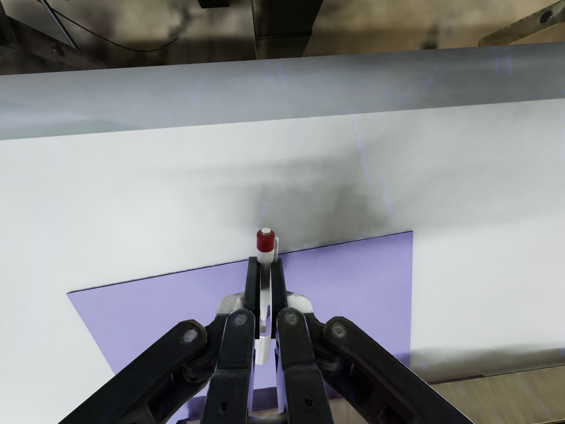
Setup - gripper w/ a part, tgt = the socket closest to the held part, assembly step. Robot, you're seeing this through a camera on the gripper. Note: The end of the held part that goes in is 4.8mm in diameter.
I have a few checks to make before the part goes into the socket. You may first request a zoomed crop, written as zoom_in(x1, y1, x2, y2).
zoom_in(220, 290, 320, 390)
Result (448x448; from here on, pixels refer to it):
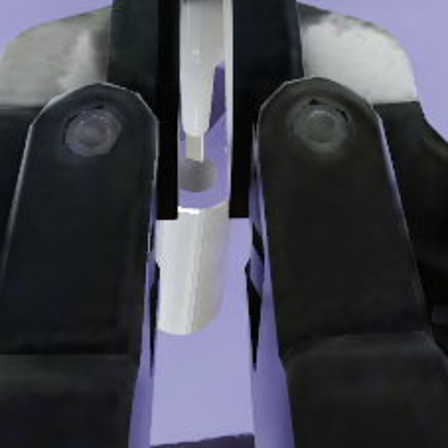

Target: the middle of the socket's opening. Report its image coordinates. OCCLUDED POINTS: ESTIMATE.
(194, 173)

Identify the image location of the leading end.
(194, 157)

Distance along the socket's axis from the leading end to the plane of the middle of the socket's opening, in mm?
9.3 mm

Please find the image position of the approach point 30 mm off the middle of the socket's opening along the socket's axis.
(211, 22)

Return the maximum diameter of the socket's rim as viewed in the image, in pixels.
46

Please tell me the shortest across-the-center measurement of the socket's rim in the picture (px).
38

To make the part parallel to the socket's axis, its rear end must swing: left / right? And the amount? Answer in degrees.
3 deg right

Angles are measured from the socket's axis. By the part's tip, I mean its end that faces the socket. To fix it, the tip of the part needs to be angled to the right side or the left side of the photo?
It needs to be angled to the left side.

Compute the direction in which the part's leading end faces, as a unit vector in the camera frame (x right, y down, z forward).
[-0.06, 0.88, 0.48]

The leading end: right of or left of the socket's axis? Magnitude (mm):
0.2 mm left

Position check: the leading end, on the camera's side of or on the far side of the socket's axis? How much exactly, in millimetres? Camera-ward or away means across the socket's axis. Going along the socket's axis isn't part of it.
5.9 mm to the camera's side

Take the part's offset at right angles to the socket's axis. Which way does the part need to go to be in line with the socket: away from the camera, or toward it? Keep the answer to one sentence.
It needs to go away from the camera.

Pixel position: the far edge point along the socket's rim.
(196, 154)

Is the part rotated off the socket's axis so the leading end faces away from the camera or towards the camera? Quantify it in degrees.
11 deg away

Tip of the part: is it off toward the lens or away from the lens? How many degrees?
Away from the lens, 11°

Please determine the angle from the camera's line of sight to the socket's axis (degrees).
44

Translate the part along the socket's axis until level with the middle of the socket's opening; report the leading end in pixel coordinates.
(189, 203)
